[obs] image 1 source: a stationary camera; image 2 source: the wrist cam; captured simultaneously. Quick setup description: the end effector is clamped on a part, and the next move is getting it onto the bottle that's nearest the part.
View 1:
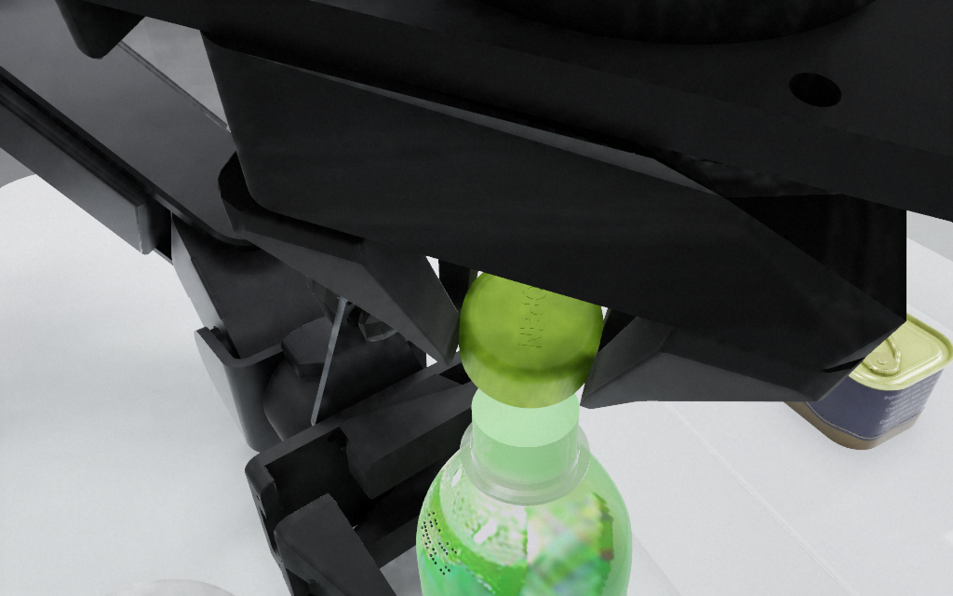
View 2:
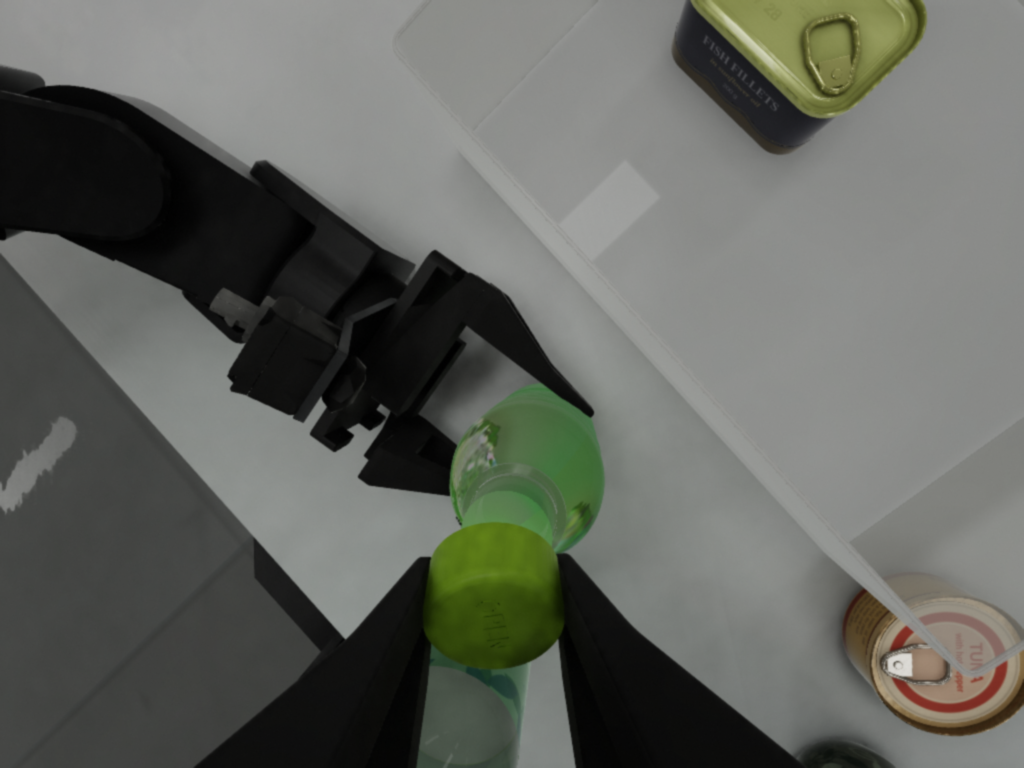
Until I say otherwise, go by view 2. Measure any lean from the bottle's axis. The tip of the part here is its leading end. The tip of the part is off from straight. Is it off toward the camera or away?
toward

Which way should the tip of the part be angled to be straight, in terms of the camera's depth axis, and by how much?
Away from the camera, 17°

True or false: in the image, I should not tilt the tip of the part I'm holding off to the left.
True

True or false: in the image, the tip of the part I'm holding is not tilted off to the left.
False

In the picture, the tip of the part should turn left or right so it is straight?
right
